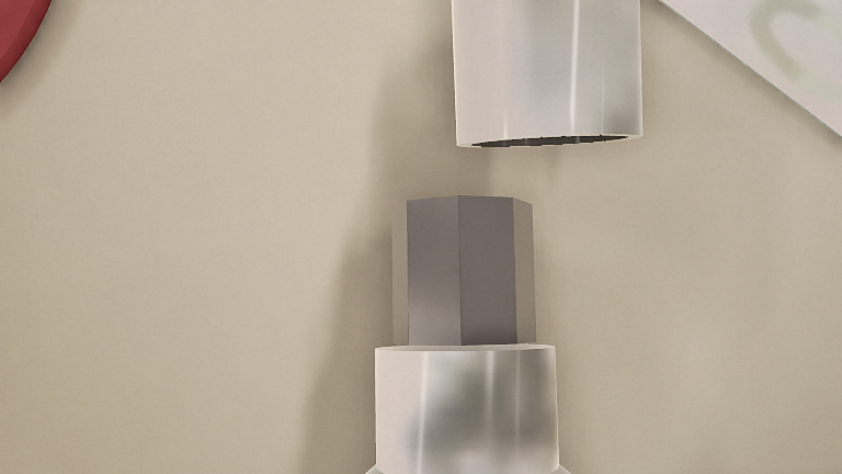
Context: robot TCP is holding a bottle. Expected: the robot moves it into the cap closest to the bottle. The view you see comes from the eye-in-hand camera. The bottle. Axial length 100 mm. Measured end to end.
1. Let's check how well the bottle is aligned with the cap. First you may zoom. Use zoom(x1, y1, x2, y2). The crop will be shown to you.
zoom(200, 4, 670, 474)
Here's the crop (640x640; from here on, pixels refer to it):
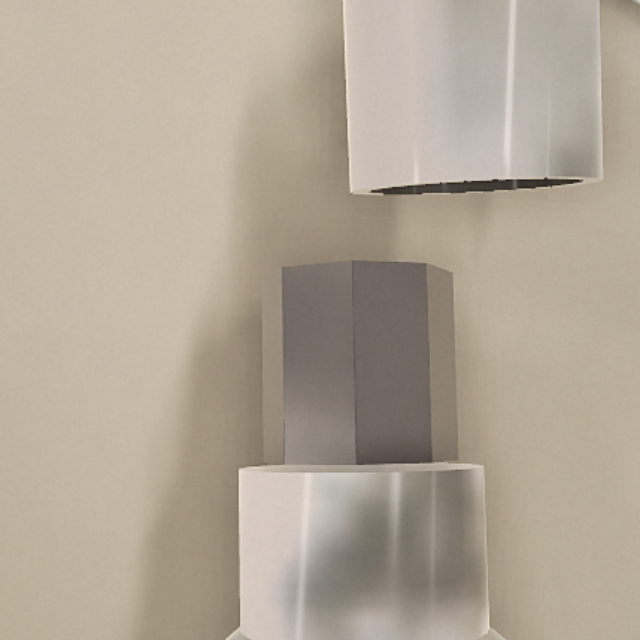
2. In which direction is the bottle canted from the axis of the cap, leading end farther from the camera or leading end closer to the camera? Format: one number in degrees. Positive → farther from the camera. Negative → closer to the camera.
10
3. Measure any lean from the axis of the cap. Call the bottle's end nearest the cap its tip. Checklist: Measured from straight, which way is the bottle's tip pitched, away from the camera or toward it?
The tip is pitched 10° away from the camera.
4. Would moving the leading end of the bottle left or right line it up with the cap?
right
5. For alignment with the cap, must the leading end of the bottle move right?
yes
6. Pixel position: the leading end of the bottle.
(356, 275)
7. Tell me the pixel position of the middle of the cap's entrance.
(474, 186)
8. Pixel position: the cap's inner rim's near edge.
(480, 180)
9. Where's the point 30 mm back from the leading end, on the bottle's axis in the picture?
(362, 568)
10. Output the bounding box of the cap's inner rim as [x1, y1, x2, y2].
[368, 178, 583, 193]
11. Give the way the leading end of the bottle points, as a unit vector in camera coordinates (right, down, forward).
[-0.02, -0.99, 0.11]
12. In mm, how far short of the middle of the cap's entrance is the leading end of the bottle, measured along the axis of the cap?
8 mm
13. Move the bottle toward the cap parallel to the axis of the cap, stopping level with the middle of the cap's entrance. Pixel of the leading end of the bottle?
(353, 193)
